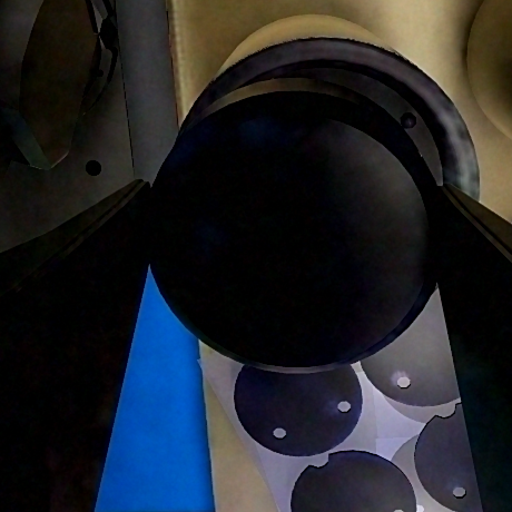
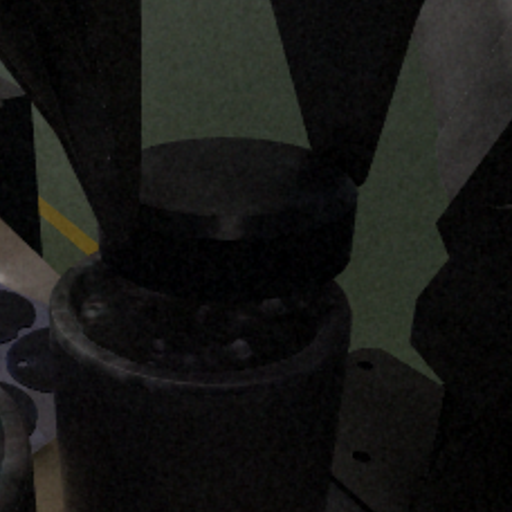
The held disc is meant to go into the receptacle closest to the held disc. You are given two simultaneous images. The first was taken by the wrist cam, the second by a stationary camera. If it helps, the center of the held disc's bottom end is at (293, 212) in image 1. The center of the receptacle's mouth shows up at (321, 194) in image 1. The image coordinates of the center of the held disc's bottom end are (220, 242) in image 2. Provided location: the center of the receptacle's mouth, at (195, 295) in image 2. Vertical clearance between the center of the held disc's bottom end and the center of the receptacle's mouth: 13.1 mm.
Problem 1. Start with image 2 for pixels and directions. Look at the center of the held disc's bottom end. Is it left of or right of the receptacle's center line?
right
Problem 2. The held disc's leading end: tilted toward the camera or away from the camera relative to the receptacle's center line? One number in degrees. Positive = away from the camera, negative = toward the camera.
-2
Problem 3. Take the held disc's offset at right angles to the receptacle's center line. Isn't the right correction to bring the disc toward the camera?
Yes
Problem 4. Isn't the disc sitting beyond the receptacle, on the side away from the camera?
Yes
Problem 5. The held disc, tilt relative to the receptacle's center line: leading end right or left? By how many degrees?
0°
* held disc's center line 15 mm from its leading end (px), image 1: (293, 239)
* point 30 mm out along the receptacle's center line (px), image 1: (328, 241)
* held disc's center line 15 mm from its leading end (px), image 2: (222, 183)
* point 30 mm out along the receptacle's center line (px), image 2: (198, 182)
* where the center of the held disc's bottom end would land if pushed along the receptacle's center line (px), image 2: (218, 289)
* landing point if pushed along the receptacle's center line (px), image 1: (293, 194)
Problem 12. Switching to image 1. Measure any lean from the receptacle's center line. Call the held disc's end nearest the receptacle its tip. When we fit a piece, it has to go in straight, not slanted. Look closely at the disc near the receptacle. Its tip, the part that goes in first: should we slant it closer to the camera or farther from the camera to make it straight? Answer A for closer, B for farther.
B
